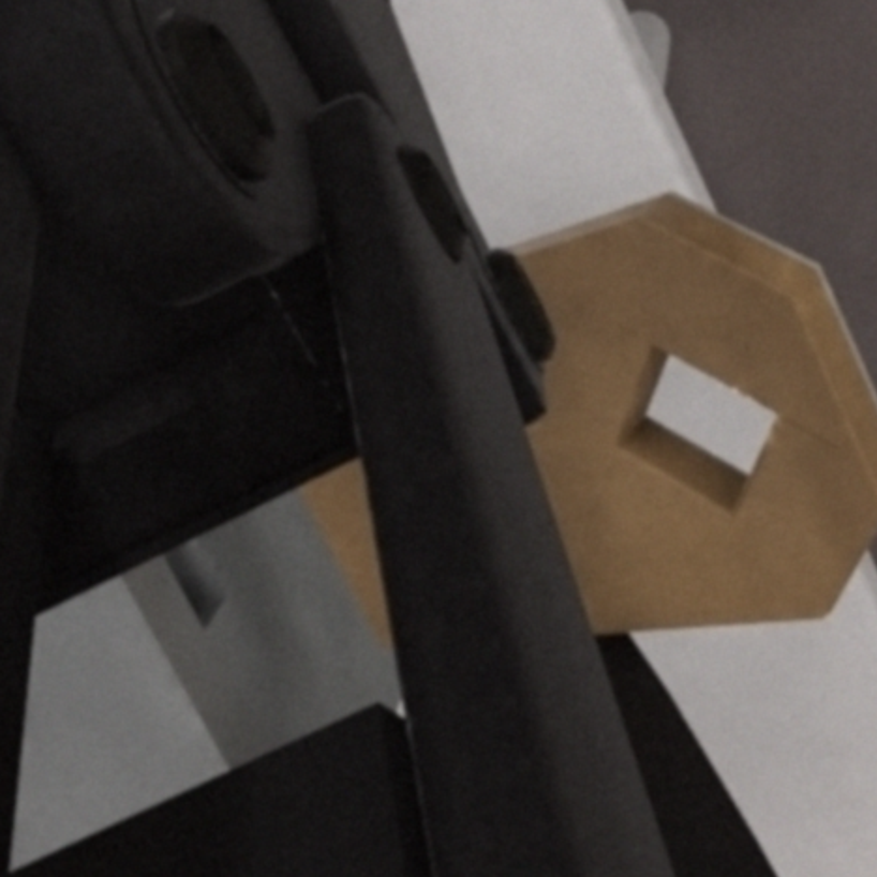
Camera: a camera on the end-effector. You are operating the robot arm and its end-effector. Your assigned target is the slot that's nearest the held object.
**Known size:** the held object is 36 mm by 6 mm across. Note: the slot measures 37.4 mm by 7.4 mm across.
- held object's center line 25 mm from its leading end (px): (498, 455)
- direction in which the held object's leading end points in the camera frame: [-0.71, 0.23, 0.66]
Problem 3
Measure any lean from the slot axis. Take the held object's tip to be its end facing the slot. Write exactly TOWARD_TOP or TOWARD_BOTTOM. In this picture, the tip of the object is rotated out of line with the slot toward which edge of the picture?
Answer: TOWARD_TOP
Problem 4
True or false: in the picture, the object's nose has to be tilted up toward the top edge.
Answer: False
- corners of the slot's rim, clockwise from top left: (44, 339), (74, 315), (226, 596), (204, 631)
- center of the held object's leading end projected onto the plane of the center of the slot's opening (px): (154, 548)
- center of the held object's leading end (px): (323, 489)
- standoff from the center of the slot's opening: 21 mm
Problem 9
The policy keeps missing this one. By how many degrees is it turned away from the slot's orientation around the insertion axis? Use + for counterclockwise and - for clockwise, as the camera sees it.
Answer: -2°
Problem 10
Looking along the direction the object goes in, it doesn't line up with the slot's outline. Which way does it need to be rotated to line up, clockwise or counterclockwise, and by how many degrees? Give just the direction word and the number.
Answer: counterclockwise 2
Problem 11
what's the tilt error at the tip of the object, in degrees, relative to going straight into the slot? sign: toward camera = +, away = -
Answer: -25°
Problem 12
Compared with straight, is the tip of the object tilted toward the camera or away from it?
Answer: The tip is tilted 25° away from the camera.
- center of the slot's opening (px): (139, 474)
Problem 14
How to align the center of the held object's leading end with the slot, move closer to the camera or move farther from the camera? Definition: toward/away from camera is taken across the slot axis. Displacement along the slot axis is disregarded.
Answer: farther
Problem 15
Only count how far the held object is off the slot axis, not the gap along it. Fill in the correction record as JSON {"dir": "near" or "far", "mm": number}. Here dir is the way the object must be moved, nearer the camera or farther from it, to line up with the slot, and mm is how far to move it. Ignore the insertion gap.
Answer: {"dir": "far", "mm": 2}
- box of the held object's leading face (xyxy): [224, 326, 414, 650]
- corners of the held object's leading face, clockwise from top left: (224, 351), (263, 326), (414, 617), (382, 650)
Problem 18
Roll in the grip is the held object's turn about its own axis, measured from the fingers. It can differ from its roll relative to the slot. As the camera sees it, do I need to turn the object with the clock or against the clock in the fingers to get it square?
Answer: against
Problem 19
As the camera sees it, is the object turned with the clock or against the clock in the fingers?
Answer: with
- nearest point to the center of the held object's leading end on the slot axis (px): (304, 413)
